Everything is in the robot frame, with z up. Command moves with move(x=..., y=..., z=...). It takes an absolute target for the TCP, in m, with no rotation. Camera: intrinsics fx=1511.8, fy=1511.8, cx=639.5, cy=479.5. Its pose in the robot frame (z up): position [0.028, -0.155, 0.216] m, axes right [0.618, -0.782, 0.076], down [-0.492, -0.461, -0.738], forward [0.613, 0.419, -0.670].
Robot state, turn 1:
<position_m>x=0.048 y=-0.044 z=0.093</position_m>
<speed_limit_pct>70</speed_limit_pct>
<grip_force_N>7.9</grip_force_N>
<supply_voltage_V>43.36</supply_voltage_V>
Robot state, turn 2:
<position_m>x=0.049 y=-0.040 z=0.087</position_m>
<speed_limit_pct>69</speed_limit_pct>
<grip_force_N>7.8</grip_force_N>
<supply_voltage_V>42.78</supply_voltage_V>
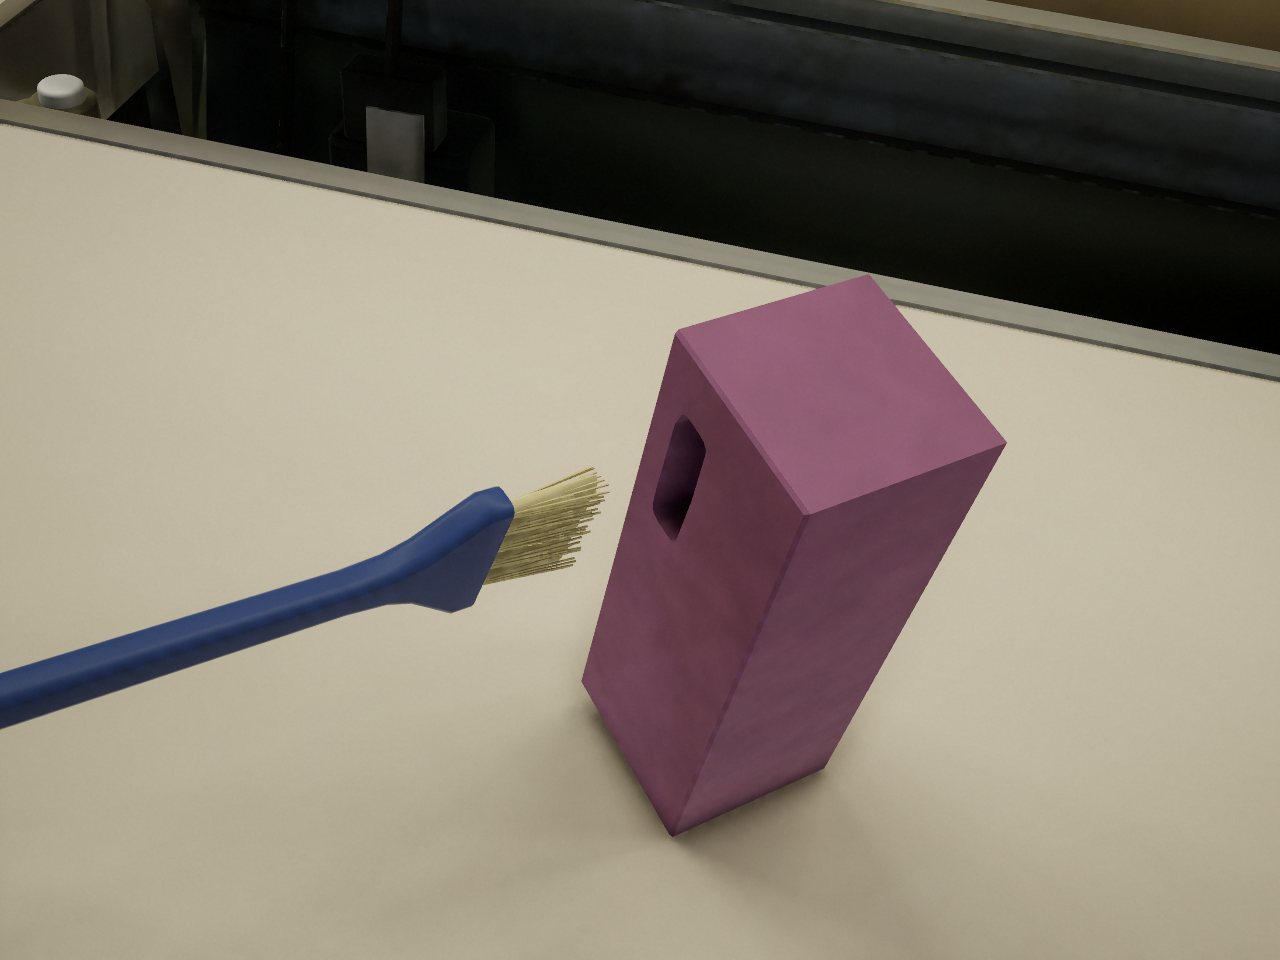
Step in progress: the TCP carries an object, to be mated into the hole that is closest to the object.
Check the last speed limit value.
69%

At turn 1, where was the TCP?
x=0.048 y=-0.044 z=0.093

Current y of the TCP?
-0.040
